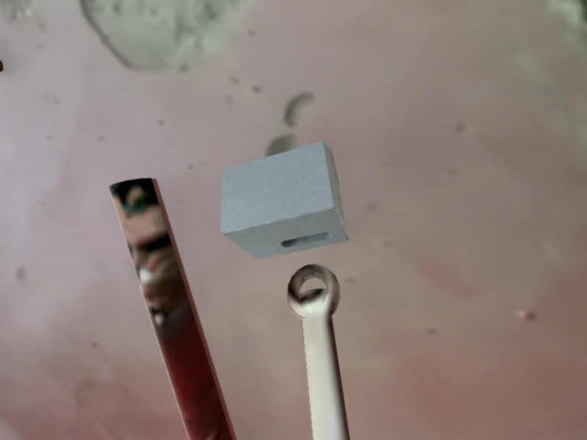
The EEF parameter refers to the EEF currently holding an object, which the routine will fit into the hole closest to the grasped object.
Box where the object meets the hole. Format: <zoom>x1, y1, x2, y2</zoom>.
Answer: <zoom>160, 130, 450, 420</zoom>
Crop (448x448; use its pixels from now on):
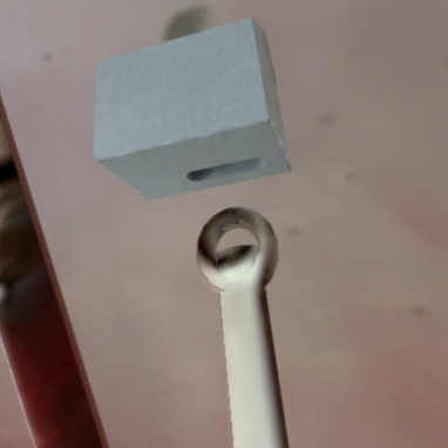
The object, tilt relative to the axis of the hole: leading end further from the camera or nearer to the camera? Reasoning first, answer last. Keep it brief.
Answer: If it were straight, the object would be seen about 71° from end-on
It's seen about 64° from end-on
Its rear end leans 71 - 64 = 7° nearer to the camera, so its leading end points further from the camera
So: Further
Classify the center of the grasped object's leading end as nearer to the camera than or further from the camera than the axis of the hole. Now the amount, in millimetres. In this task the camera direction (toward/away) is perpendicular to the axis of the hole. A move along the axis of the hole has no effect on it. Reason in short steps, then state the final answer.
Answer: Leading end at (230,206), hole at (225,170)
Gap along the axis ≈ 16.4 mm
Pushed straight in, it lands at (225,161)
Its miss has a component of 8.5 px nearer to the camera
Scale that way ≈ 1.17 px/mm
Offset = 8.5 / 1.17 = 7.3 mm
So: Nearer, 7.3 mm
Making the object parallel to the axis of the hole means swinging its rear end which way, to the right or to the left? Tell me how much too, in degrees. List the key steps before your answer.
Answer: Leading end at (230,206)
50 mm back along its center line: (249,375)
If it were straight, that would be at (249,377)
The difference has a component of 0.0 px to the right
At about 3.68 px/mm, that's 0.0 / 3.68 = 0.0 mm
Its rear end leans asin(0.0 / 50) = 0° that way
So: 0°
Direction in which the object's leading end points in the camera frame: [-0.07, -0.82, 0.57]
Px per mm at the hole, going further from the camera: 1.1
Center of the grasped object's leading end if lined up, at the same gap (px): (231,213)
